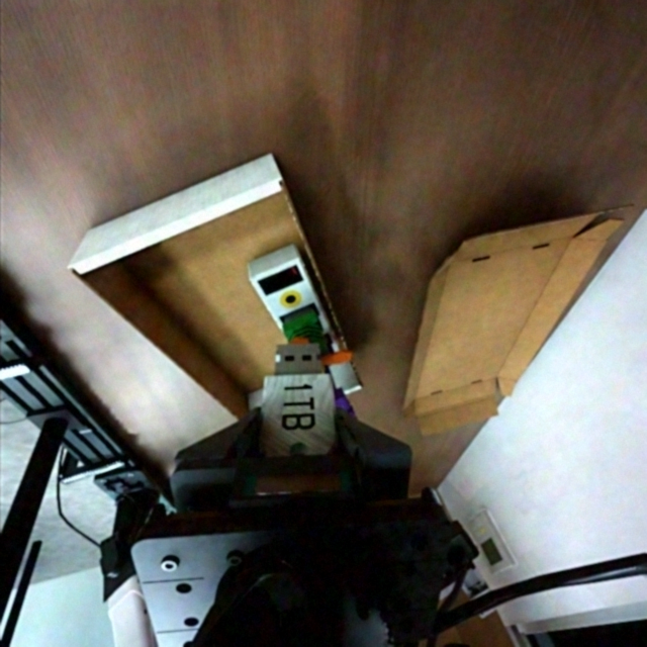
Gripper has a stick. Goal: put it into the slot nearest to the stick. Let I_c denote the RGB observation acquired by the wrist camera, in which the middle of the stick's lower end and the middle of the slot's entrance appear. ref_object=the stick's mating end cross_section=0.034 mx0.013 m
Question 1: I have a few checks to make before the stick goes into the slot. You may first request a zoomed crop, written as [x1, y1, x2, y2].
[110, 150, 450, 490]
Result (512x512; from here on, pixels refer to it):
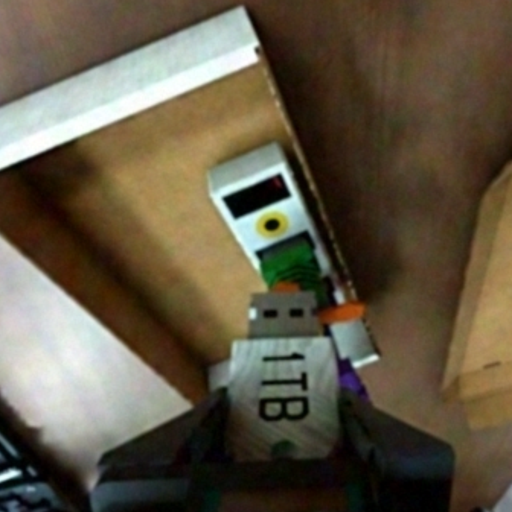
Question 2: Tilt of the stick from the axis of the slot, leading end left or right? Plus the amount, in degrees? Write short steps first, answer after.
Leading end at (283, 299)
50 mm back along its center line: (284, 371)
If it were straight, that would be at (304, 378)
The difference has a component of 17.4 px left
At about 2.2 px/mm, that's 17.4 / 2.2 = 7.9 mm
Its tail end leans asin(7.9 / 50) = 9° that way, so its leading end points right
So: 9° right
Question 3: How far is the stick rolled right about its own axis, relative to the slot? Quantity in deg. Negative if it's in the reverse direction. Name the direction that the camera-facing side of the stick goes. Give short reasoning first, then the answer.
Across its leading end, its midline runs from (252, 300) to (314, 298)
Matched to the slot, that would run from (254, 308) to (313, 290)
So it's rolled about 20° right
So: 20
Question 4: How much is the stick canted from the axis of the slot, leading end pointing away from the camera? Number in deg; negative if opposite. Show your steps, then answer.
If it were straight, the stick would be seen about 49° from end-on
It's seen about 41° from end-on
Its tail end leans 49 - 41 = 8° toward the camera, so its leading end points away from the camera
So: 8
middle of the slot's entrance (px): (257, 197)
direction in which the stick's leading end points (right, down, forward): [-0.07, -0.59, 0.80]
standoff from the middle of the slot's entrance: 93.5 mm
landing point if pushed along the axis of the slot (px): (256, 197)
